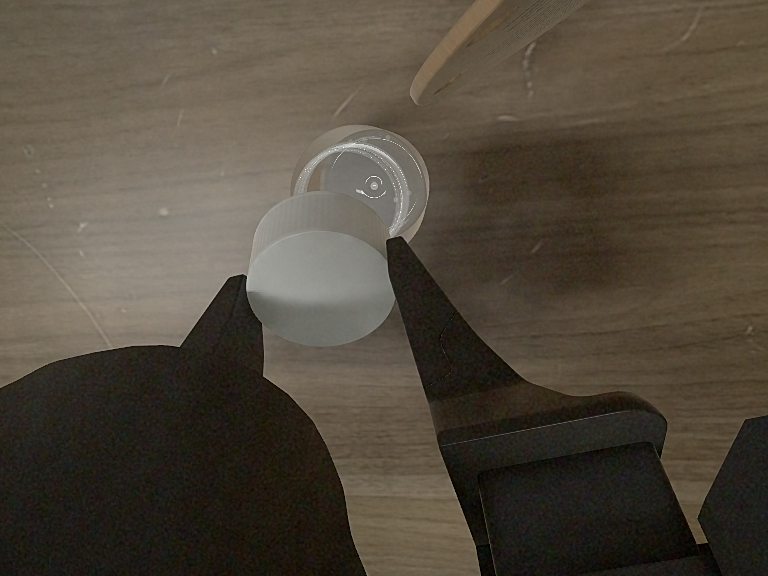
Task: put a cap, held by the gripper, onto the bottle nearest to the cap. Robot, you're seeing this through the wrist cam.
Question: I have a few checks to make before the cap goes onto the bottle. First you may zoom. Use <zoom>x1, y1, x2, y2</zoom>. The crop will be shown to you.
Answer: <zoom>170, 80, 490, 400</zoom>
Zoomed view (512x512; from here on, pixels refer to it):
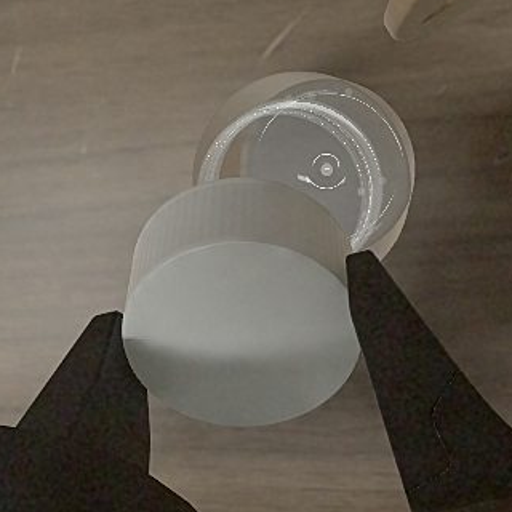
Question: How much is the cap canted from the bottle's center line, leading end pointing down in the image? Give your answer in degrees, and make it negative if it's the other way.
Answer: -25.0
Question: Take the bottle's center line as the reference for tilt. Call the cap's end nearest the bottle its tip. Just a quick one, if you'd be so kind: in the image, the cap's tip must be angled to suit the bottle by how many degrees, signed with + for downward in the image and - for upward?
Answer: +25.0°
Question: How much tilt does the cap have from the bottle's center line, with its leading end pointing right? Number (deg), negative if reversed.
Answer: -8.6
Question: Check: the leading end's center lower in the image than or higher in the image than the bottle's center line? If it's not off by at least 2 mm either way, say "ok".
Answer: lower
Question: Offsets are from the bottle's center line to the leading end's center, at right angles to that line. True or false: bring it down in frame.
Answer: False
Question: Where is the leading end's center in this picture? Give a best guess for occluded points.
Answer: (245, 274)
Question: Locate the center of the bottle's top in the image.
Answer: (281, 197)
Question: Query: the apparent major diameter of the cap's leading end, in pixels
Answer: 222
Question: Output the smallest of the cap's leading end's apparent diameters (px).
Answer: 181
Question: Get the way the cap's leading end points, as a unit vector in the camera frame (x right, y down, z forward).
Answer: [-0.07, -0.62, 0.78]
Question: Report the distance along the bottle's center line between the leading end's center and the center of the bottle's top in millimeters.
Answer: Hard to tell when looking along the axis: roughly 6 to 23 mm. A look from the side would help.
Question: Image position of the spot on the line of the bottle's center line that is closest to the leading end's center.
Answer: (268, 204)
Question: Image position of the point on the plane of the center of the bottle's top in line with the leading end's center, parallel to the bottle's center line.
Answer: (259, 261)
